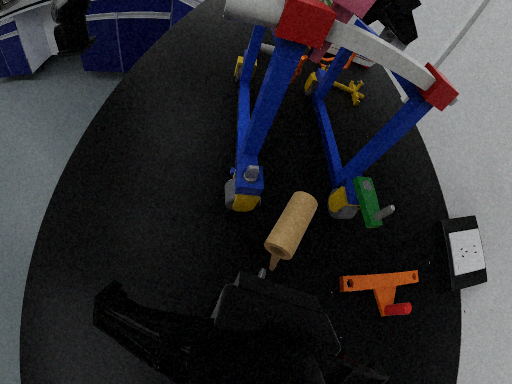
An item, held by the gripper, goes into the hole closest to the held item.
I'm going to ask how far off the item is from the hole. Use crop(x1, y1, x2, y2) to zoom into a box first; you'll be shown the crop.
crop(230, 210, 330, 310)
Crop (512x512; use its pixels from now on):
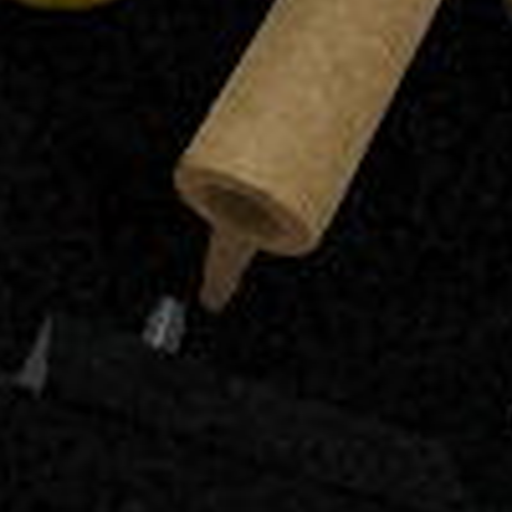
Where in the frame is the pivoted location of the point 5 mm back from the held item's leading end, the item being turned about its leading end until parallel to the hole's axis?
(158, 325)
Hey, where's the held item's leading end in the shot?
(172, 301)
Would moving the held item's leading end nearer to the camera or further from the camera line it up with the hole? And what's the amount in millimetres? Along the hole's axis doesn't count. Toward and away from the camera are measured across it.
Hard to tell from this view: somewhere between 14.0 mm nearer and 3.0 mm nearer. I'd look again from closer, or from another side.
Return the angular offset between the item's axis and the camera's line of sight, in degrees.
73 degrees
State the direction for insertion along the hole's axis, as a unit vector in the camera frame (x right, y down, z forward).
[0.50, -0.70, 0.51]
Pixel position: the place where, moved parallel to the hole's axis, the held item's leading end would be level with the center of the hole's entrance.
(223, 215)
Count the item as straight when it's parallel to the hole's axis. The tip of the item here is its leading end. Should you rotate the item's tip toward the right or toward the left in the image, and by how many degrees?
Toward the right, 12°
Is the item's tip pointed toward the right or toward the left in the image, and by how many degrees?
Toward the left, 12°
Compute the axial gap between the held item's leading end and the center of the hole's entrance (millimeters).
18.0 mm
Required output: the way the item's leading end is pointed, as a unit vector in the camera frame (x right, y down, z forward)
[0.30, -0.76, 0.57]
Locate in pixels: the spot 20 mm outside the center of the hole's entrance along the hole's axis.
(185, 310)
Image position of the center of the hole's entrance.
(242, 212)
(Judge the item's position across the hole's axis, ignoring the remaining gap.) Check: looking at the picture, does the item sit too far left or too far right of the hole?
Too far left
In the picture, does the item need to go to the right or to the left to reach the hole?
It needs to go to the right.
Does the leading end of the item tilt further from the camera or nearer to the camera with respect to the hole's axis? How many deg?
further, 2 degrees
